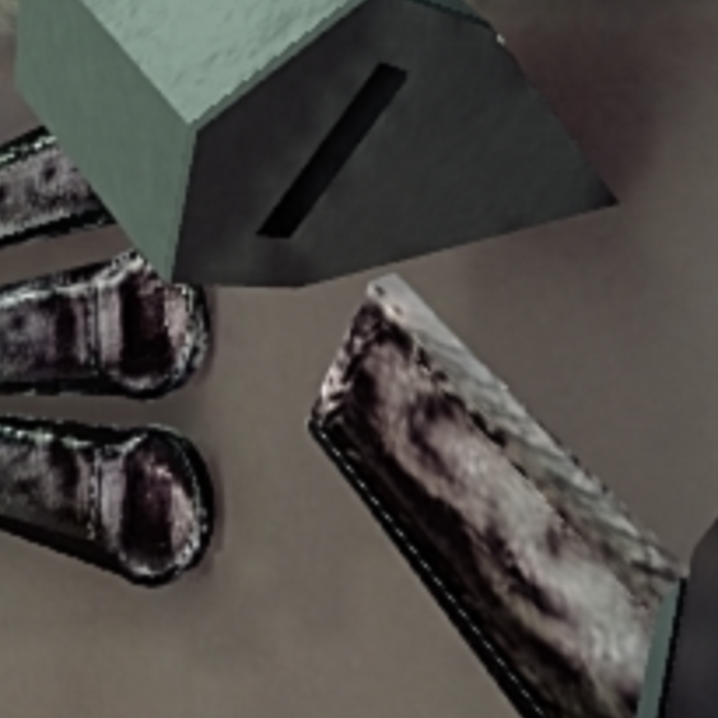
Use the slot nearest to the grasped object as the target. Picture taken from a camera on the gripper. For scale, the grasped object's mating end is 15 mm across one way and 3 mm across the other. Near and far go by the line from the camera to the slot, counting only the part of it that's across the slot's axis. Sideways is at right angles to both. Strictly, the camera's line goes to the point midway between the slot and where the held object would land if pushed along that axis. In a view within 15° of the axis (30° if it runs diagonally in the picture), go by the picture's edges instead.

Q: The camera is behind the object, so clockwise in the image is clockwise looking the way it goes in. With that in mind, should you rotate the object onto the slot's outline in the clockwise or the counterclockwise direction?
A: Rotate it in the clockwise direction.

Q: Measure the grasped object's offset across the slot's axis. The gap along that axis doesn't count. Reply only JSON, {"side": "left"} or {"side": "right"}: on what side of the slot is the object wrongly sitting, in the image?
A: {"side": "left"}
